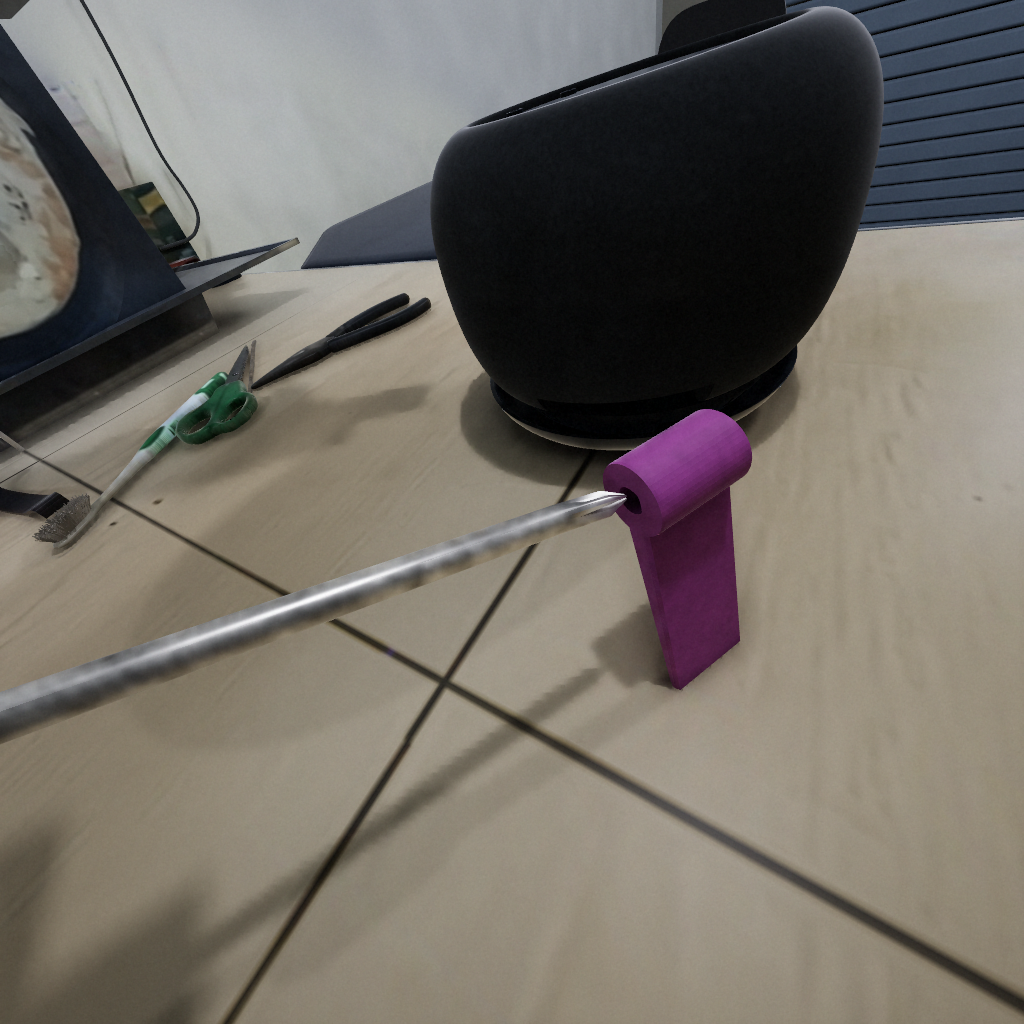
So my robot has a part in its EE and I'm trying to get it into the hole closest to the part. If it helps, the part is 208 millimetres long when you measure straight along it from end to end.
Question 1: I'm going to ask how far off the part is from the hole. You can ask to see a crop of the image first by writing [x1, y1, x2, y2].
[520, 430, 660, 570]
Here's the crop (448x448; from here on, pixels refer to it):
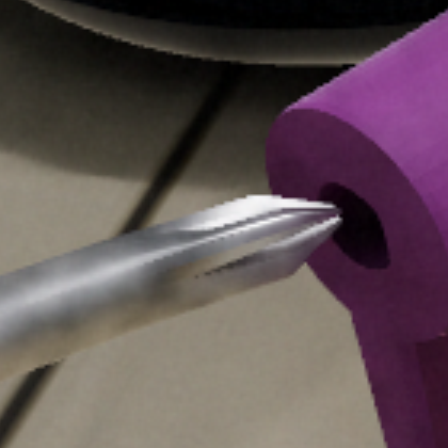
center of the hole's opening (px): (353, 226)
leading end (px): (334, 214)
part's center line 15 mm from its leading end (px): (135, 284)
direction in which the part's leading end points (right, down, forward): [0.87, -0.29, 0.39]
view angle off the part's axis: 52°
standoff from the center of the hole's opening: 1.1 mm
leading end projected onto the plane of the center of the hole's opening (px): (348, 205)
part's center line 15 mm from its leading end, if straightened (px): (142, 337)
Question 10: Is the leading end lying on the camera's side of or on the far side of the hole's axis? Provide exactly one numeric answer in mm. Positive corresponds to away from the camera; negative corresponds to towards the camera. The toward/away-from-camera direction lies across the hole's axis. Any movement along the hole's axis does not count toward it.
-1.0
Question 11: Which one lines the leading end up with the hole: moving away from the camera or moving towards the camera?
away
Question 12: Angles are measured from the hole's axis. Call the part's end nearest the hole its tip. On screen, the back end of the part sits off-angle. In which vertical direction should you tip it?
Down
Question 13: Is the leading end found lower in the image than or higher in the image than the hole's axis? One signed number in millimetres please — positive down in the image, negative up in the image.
-1.3
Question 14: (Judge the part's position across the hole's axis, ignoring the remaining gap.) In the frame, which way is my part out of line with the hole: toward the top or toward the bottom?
top
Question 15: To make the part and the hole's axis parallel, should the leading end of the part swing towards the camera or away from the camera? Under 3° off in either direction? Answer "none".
towards
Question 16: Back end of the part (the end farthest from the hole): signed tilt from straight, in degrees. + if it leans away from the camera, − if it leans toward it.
-11°
